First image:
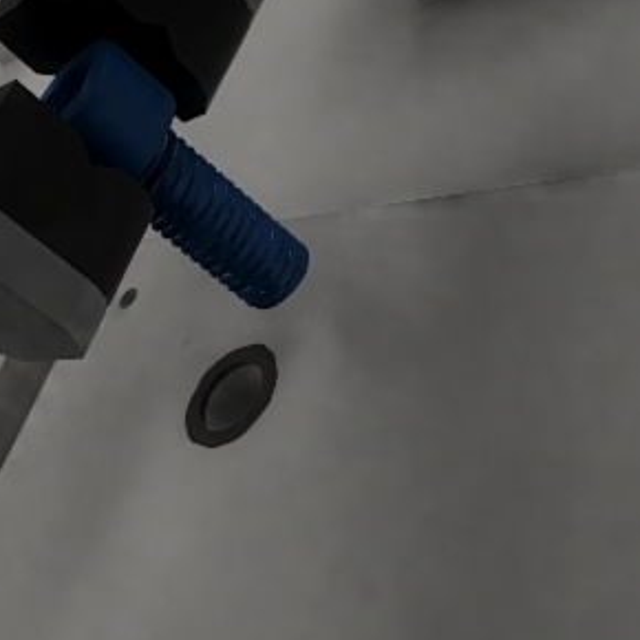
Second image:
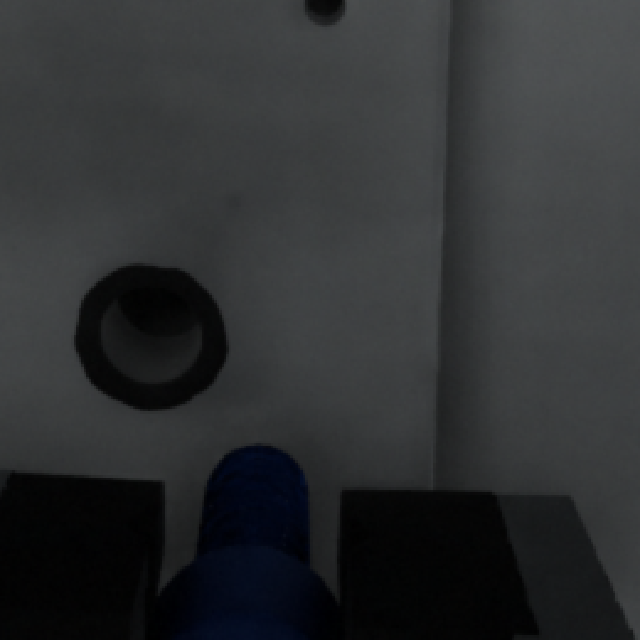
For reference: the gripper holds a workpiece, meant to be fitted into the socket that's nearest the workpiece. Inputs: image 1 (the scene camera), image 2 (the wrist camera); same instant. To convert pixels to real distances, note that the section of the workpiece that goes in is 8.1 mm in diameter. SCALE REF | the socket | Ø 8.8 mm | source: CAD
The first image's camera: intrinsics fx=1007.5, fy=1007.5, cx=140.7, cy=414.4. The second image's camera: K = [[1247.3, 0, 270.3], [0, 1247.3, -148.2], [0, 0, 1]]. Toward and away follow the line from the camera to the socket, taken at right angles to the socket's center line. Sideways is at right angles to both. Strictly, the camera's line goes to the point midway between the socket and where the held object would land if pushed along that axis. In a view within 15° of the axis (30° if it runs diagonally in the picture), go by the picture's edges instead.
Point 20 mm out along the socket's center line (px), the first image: (100, 294)
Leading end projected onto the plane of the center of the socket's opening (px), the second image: (260, 443)
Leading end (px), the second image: (257, 493)
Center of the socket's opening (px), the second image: (150, 337)
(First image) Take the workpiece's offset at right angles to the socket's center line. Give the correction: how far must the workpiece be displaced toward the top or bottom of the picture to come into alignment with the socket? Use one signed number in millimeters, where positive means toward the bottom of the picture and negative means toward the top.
+12.5 mm
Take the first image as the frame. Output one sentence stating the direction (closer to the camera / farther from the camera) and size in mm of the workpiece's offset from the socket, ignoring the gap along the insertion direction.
The workpiece is 3.6 mm closer to the camera.
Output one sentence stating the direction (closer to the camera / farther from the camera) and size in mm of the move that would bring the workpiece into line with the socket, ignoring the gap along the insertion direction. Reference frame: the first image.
Move it 3.6 mm farther from the camera.
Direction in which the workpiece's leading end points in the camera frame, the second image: [0.02, 0.04, 1.00]
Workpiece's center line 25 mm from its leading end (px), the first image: (90, 120)
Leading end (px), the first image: (278, 277)
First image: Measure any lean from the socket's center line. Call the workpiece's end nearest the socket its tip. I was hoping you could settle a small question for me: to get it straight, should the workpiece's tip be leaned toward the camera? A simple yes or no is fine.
No
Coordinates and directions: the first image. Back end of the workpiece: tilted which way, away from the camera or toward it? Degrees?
Away from the camera, 5°
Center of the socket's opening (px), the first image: (230, 395)
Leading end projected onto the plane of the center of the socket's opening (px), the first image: (323, 318)
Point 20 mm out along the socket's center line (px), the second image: (113, 463)
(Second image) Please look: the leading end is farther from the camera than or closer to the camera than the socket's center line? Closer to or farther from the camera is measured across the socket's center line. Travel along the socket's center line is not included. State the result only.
Farther
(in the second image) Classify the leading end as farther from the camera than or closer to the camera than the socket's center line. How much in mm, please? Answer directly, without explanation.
Farther, 7.3 mm
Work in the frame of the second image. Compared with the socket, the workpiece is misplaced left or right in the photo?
Right
